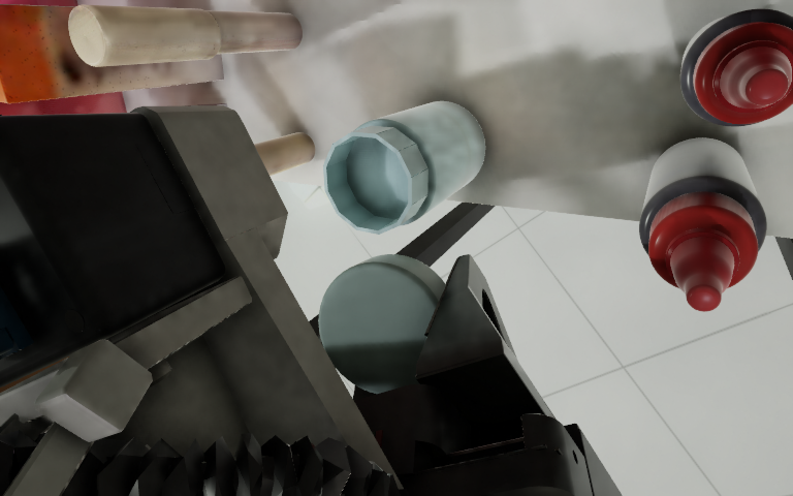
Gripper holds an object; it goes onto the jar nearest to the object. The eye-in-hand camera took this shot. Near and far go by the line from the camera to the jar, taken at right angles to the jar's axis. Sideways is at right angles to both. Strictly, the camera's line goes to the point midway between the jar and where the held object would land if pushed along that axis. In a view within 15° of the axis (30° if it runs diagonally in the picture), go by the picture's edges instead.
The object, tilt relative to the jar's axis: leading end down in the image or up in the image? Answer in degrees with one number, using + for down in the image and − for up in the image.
5

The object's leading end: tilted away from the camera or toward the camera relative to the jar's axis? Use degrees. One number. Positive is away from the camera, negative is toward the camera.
15

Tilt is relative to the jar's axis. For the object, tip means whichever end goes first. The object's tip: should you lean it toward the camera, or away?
toward
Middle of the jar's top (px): (365, 184)
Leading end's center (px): (396, 315)
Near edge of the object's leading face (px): (447, 284)
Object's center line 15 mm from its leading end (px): (379, 330)
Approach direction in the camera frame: [0.47, -0.36, 0.81]
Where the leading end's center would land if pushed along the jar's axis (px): (417, 295)
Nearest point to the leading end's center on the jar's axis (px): (339, 197)
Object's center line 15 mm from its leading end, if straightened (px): (373, 338)
